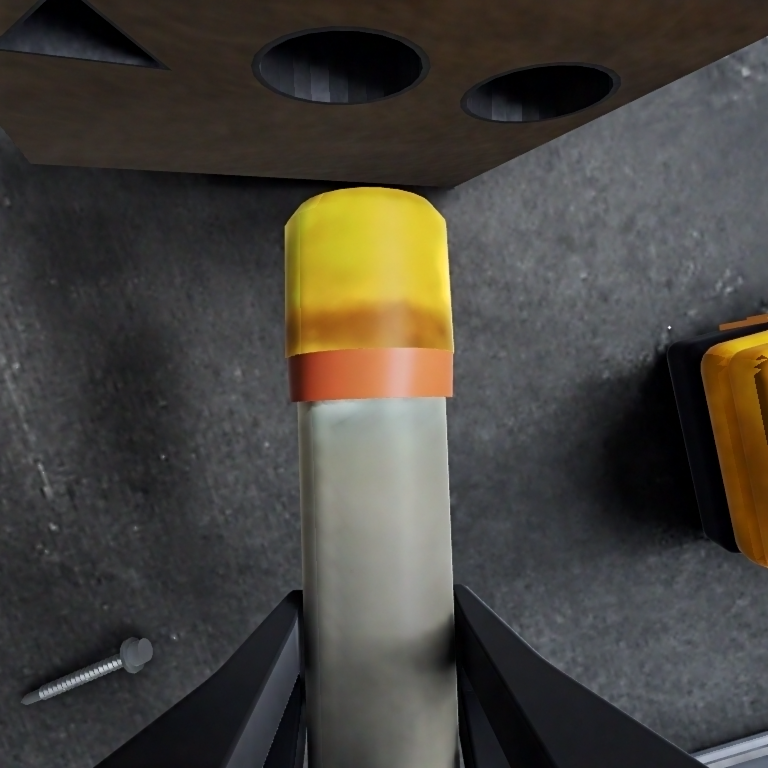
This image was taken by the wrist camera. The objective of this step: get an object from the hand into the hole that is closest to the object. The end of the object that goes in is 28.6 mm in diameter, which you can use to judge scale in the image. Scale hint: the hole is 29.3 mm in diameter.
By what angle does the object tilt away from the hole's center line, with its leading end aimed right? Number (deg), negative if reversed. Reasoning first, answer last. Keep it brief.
Leading end at (365, 213)
50 mm back along its center line: (375, 498)
If it were straight, that would be at (375, 488)
The difference has a component of 1.9 px left
At about 5.56 px/mm, that's 1.9 / 5.56 = 0.3 mm
Its rear end leans asin(0.3 / 50) = 0° that way
So: 0
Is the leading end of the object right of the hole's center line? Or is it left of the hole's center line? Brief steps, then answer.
Leading end at (365, 213), hole at (341, 71)
Gap along the axis ≈ 26.5 mm
Pushed straight in, it lands at (359, 54)
Its miss has a component of 17.9 px right
Scale that way ≈ 5.65 px/mm
Offset = 17.9 / 5.65 = 3.2 mm
So: Right
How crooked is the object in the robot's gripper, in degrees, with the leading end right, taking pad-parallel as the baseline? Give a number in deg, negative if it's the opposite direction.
0
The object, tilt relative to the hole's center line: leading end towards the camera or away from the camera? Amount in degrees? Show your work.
If it were straight, the object would be seen about 80° from end-on
It's seen about 71° from end-on
Its rear end leans 80 - 71 = 9° towards the camera, so its leading end points away from the camera
So: Away, 9°
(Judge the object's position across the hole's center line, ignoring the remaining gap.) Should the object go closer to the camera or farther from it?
Farther
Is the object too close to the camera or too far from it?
Too close
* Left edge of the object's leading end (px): (291, 214)
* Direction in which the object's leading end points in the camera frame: [-0.04, -1.00, 0.04]
